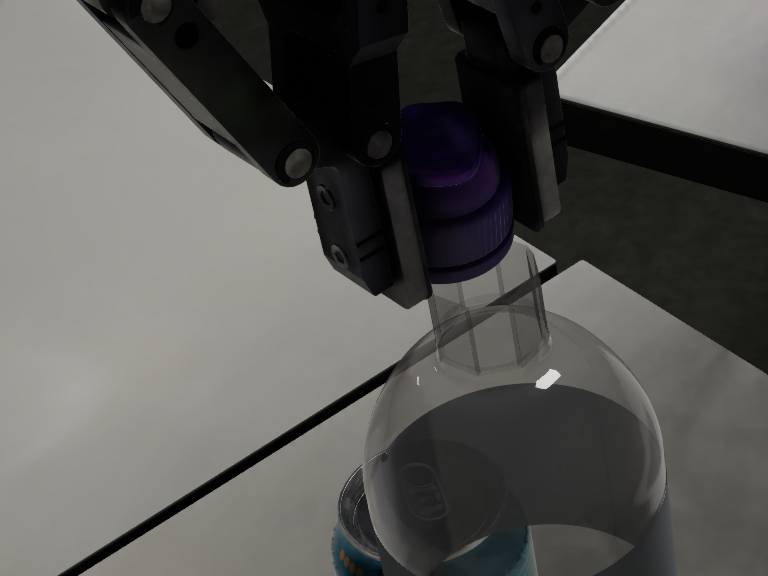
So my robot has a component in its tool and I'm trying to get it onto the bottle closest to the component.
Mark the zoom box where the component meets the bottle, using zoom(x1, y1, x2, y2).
zoom(280, 30, 640, 390)
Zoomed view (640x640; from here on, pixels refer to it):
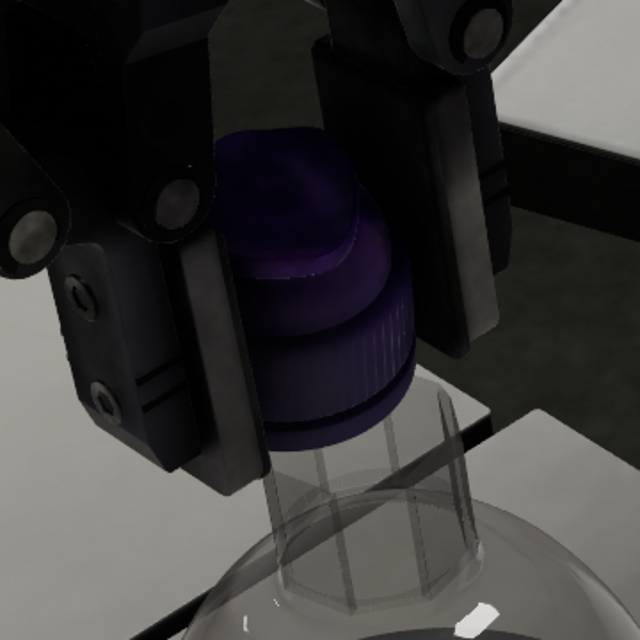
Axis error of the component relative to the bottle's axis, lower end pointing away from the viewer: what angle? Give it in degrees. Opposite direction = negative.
9
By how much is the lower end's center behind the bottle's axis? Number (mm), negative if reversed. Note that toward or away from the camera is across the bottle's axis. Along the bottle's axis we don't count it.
-1
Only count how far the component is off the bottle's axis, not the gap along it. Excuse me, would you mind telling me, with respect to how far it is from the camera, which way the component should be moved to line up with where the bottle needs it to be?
Farther from the camera
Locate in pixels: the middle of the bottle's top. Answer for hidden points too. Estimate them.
[354, 429]
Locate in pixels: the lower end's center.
[284, 359]
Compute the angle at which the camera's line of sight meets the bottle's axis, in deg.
52°
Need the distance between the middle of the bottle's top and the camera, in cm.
44.1 cm
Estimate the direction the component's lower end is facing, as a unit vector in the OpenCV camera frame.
[0.05, 0.68, 0.73]
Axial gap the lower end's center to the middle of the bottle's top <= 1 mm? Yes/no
No
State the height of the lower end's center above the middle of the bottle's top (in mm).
13 mm
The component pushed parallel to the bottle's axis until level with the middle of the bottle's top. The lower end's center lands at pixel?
[299, 442]
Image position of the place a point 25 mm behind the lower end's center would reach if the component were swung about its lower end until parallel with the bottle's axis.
[254, 192]
